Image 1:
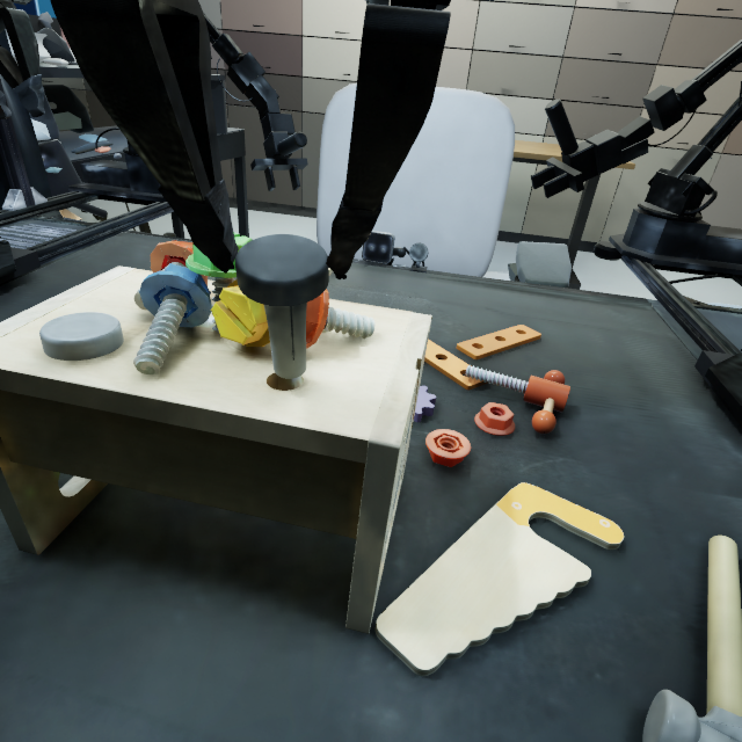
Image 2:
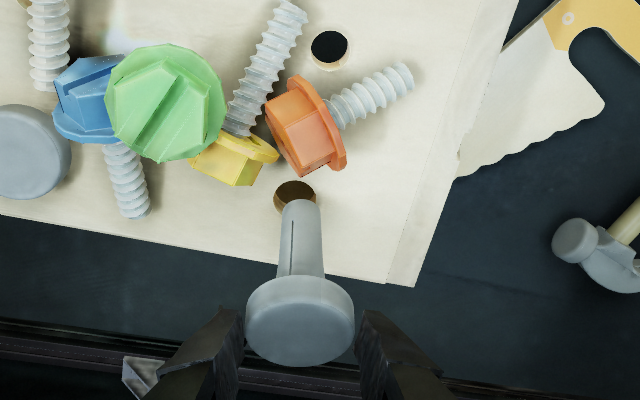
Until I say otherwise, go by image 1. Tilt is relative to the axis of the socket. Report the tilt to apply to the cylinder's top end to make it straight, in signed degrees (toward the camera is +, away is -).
-14°

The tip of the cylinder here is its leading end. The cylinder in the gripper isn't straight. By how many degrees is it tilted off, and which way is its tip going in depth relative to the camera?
14°, tip away from the camera

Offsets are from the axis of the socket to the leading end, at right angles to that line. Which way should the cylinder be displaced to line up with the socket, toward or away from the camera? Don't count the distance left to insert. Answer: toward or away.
away

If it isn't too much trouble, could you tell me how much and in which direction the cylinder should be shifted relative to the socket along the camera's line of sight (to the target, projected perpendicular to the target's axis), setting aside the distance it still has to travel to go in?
1.9 mm away from the camera

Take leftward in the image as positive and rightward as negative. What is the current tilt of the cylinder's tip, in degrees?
-3°

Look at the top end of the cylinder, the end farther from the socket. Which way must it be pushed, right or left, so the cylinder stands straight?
Right

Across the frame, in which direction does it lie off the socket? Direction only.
right

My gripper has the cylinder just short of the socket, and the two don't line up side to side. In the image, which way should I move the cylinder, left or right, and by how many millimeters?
Left, 2.2 mm
